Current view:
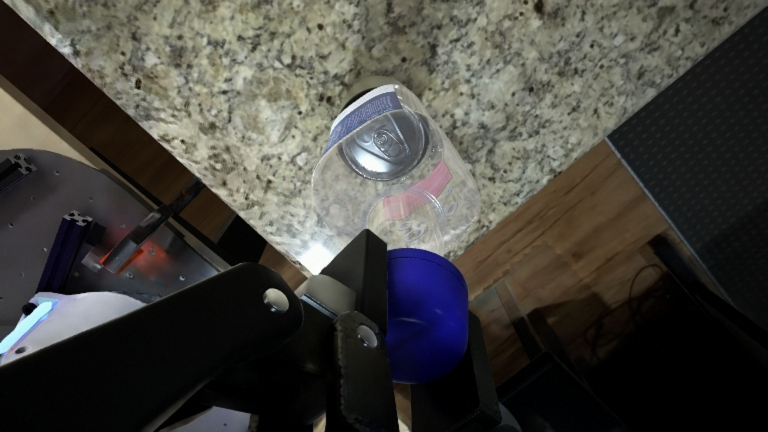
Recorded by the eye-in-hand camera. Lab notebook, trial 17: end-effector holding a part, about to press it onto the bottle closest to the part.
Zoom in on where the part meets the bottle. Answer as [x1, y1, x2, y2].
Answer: [270, 170, 530, 430]
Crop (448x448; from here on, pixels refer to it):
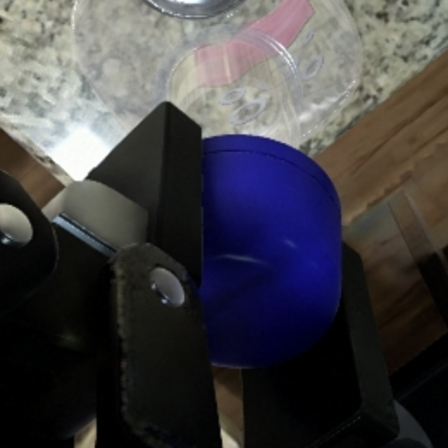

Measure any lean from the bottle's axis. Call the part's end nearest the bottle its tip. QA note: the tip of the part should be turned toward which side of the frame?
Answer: Left

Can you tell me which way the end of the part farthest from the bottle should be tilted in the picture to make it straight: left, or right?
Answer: Right

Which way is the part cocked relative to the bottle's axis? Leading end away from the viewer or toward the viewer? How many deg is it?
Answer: toward, 12°

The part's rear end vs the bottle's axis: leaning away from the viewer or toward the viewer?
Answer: away

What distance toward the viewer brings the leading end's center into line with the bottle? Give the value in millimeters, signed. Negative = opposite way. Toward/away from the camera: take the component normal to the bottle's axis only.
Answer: -0.4
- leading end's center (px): [242, 211]
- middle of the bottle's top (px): [234, 138]
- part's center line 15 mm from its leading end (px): [235, 282]
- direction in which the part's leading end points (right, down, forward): [0.11, -0.54, 0.83]
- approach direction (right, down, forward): [-0.03, -0.34, 0.94]
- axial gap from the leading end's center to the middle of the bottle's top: 28.9 mm
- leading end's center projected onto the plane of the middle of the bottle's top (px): [229, 137]
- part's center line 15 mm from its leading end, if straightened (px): [251, 263]
